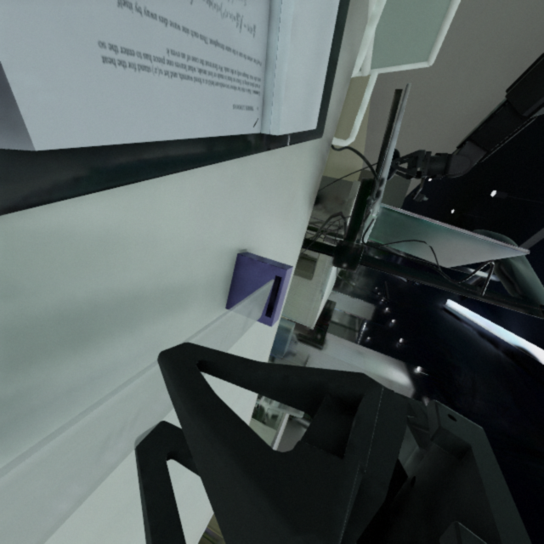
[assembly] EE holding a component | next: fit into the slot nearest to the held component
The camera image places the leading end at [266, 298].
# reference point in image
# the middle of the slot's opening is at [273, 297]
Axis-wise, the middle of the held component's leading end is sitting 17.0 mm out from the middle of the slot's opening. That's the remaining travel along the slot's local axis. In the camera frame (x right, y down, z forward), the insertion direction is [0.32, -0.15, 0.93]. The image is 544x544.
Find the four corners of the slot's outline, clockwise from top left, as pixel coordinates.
[275, 275], [281, 277], [270, 318], [265, 315]
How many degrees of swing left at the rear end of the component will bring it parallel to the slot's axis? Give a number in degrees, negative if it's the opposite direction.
+3
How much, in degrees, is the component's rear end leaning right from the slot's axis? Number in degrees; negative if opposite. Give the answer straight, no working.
+3
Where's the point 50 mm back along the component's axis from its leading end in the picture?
[248, 314]
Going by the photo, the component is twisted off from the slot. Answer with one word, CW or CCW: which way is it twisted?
CW
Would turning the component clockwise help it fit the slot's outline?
No.
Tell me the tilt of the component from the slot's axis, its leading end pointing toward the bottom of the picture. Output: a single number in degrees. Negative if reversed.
-1
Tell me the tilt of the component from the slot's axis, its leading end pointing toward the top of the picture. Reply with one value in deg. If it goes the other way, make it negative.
+1
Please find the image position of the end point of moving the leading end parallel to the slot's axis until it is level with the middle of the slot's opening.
[271, 294]
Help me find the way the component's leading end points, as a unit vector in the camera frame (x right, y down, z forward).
[0.28, -0.17, 0.95]
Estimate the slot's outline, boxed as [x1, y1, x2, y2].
[265, 275, 281, 318]
